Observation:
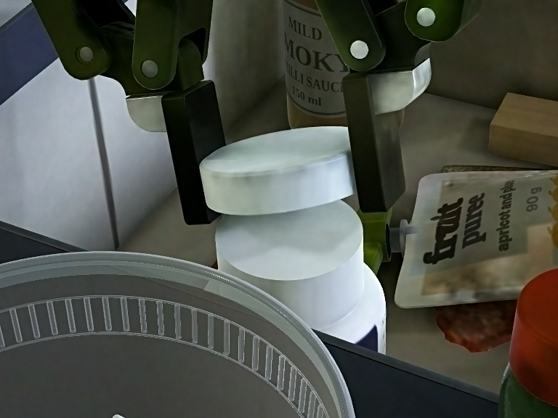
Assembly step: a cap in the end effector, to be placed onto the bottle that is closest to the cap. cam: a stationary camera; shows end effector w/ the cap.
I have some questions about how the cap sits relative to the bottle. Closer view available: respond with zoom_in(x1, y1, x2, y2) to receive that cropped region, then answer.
zoom_in(140, 110, 390, 360)
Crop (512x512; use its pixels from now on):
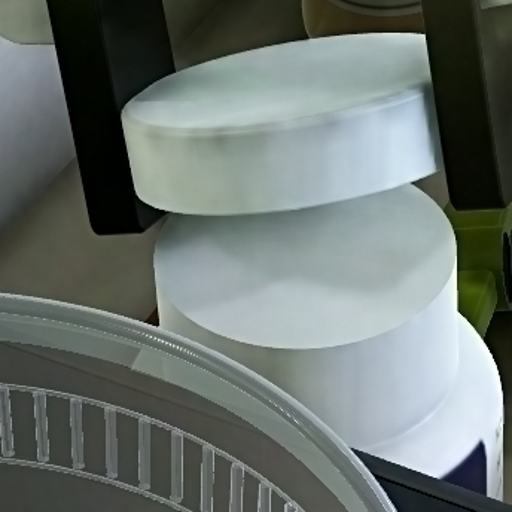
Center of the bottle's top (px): (305, 250)
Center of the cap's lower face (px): (307, 161)
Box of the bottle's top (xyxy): [156, 160, 455, 347]
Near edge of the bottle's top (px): (309, 348)
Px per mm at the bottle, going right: 7.4
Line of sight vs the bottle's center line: 52 degrees
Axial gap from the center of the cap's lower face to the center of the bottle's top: 11 mm
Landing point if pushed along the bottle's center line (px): (311, 229)
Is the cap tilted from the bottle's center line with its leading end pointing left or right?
Right
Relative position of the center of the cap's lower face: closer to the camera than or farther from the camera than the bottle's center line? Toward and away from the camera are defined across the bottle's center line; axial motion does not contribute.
Farther
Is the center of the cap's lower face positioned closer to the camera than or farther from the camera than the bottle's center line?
Farther
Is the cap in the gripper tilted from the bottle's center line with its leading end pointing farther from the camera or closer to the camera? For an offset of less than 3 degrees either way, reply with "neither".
Closer
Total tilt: 23 degrees
